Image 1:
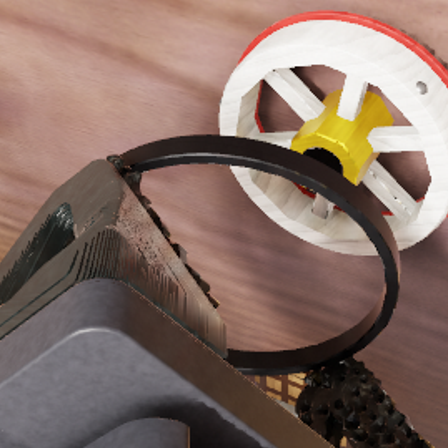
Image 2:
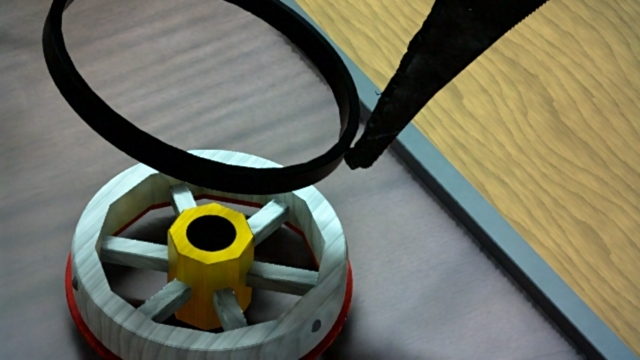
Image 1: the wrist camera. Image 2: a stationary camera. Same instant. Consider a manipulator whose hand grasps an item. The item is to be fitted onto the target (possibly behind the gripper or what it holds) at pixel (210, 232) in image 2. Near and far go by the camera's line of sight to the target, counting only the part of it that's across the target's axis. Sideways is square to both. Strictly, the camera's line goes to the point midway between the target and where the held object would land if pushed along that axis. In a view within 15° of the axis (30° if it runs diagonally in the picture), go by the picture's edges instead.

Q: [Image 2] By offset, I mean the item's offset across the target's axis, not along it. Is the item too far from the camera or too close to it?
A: Too far from the camera, by 4 mm.
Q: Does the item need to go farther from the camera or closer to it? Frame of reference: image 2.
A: Closer to the camera, by 4 mm.
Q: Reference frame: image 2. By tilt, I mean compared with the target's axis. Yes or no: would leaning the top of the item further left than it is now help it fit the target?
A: yes
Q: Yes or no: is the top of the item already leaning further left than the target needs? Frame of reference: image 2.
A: no
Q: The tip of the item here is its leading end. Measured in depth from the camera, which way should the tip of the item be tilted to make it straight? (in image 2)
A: Away from the camera
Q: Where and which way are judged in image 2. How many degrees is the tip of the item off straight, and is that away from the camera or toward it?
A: 5.4°, toward the camera
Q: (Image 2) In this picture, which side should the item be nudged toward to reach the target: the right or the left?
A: It should be nudged toward the right.
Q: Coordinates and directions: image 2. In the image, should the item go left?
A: No
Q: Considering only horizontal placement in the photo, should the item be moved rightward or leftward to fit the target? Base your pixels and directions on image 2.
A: It should be moved rightward.
